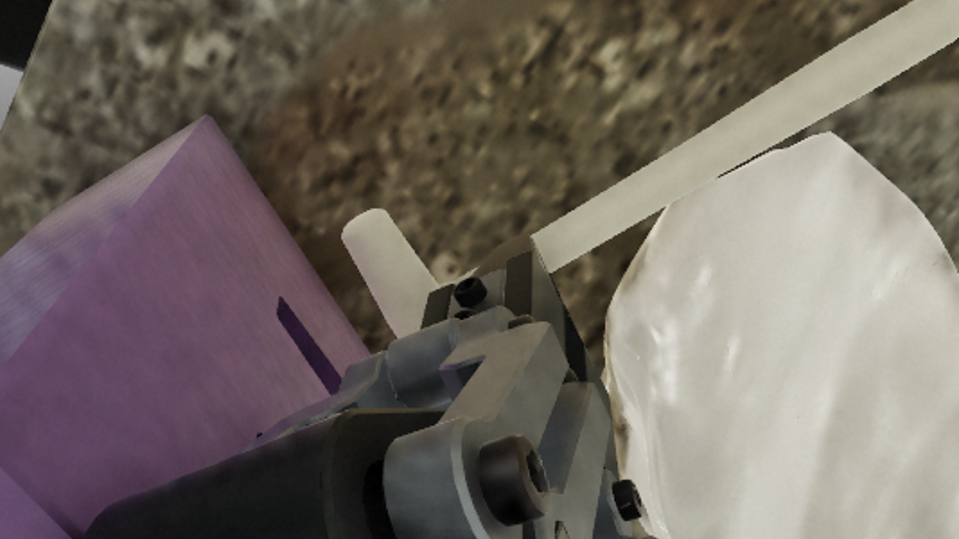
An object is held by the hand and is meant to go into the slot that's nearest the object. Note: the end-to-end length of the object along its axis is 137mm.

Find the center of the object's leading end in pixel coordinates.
(398, 339)

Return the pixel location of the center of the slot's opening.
(346, 401)

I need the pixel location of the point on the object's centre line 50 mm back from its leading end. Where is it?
(601, 219)

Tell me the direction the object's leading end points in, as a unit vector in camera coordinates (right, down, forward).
[-0.85, 0.51, 0.10]

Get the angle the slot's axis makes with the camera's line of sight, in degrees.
74.9 degrees

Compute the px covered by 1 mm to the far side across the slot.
1.2

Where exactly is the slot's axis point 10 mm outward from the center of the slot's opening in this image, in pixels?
(386, 380)

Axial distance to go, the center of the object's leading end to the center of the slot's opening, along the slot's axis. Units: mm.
16.7 mm

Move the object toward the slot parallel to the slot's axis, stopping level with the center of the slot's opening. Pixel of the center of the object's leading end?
(333, 375)

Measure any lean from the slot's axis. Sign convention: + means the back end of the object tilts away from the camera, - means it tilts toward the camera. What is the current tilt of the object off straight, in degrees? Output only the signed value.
+4.0

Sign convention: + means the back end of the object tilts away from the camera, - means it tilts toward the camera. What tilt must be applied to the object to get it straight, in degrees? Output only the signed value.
-4.0
